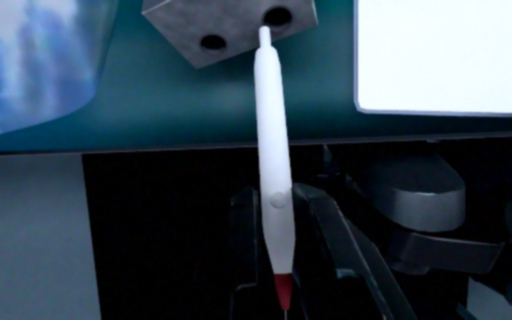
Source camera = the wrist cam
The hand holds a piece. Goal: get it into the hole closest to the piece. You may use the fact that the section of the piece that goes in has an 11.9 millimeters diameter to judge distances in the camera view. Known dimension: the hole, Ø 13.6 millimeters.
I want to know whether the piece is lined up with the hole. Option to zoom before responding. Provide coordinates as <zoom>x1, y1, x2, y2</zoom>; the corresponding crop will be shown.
<zoom>210, 0, 340, 130</zoom>
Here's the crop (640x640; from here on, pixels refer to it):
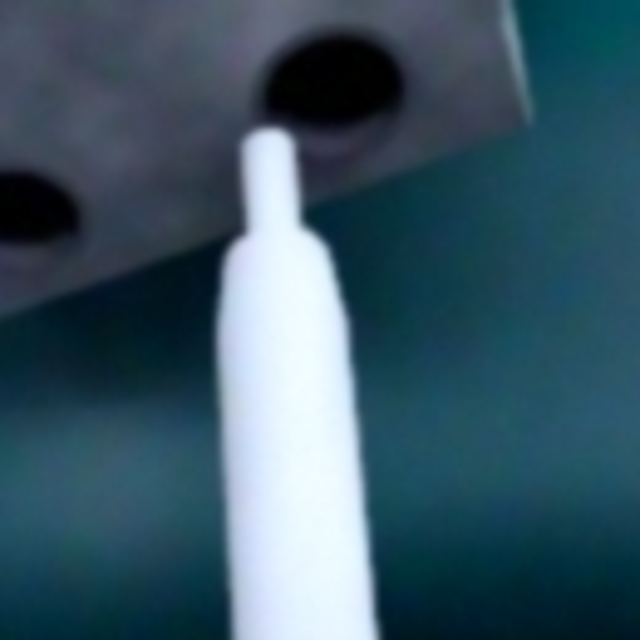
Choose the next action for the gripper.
Shift the piece 6.7 mm right and 2.0 mm to the near side. Then guide it straight in.
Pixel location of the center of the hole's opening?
[333, 98]
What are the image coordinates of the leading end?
[268, 150]
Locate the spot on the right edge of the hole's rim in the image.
[404, 89]
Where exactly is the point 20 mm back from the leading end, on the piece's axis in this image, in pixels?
[280, 317]
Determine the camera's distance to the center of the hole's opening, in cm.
14.6 cm
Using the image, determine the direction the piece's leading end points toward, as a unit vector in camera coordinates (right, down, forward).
[-0.04, -0.94, 0.35]
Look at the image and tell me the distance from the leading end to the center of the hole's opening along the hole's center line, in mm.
3.3
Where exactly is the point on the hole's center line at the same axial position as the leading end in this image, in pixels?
[336, 124]
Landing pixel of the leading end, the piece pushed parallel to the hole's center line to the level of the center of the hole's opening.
[266, 125]
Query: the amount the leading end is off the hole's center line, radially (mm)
7.0
